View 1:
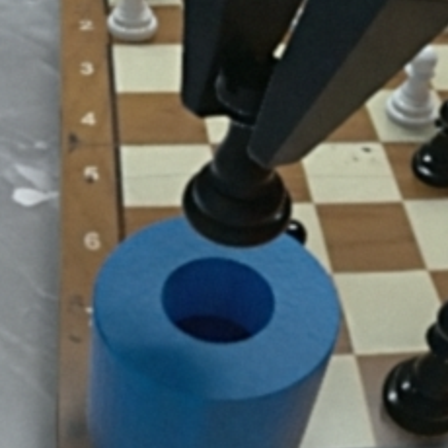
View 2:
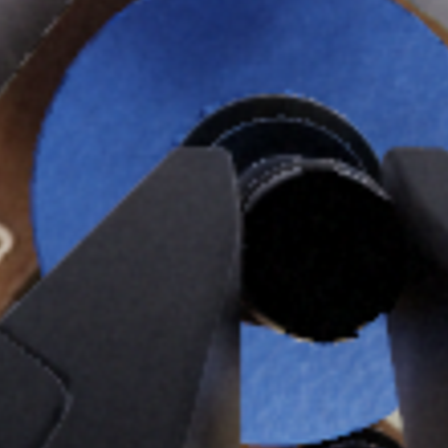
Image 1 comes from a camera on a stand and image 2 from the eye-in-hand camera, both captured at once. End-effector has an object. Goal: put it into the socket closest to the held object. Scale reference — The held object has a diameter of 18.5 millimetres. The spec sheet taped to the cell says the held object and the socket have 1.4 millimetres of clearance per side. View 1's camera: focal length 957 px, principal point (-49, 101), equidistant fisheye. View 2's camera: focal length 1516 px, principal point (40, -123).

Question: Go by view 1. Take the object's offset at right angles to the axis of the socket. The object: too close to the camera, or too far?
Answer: Too close
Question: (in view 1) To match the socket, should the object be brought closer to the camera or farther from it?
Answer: Farther
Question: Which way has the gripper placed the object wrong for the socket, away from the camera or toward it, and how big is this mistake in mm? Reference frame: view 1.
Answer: Toward the camera, 3.0 mm.
